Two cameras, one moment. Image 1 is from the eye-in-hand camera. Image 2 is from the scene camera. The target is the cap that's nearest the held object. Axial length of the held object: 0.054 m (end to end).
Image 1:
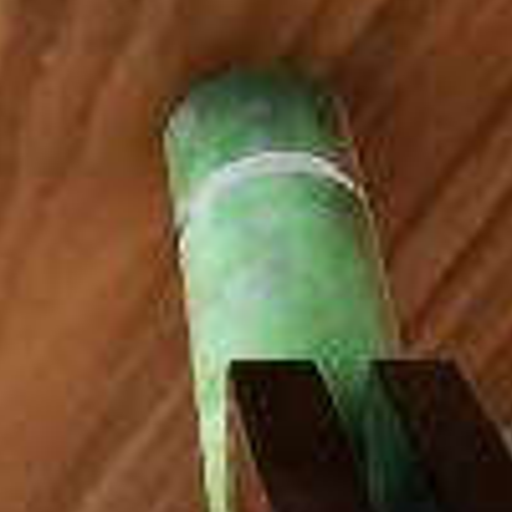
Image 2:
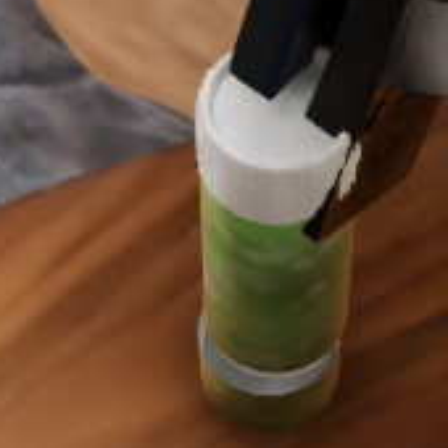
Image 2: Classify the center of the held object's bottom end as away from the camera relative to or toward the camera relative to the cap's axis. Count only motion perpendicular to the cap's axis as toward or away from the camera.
away
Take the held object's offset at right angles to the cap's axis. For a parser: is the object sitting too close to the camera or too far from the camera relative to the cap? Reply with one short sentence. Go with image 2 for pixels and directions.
It is too far from the camera.
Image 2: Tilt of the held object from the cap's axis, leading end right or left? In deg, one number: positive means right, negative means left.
-1.1
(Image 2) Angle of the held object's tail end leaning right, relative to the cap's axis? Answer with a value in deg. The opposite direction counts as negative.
1.1
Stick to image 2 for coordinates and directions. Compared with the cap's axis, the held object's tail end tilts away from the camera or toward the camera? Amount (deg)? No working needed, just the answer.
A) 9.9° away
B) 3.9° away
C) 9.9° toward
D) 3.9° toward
B
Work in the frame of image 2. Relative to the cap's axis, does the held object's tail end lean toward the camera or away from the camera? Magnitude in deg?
away, 3.9°
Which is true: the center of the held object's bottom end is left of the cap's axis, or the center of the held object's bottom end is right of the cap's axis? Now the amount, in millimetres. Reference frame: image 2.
right, 0.7 mm
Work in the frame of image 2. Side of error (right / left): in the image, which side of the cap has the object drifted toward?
Right
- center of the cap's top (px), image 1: x=267, y=191
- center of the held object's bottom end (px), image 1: x=271, y=206
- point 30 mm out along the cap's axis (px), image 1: x=316, y=445
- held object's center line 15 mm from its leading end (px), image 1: x=292, y=322
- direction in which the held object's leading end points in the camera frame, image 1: [-0.04, -0.67, 0.74]
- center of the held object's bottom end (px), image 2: x=274, y=326
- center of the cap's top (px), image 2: x=269, y=346
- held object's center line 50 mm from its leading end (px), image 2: x=284, y=121
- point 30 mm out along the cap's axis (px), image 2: x=269, y=247
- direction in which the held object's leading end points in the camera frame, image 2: [0.14, 0.46, 0.88]
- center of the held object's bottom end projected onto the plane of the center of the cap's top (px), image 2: x=274, y=336
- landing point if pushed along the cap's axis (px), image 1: x=266, y=181
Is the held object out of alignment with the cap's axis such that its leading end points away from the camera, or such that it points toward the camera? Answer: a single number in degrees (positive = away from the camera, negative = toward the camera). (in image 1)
4.0
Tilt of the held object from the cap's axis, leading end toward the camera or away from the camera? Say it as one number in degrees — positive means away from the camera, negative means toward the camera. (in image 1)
4.0
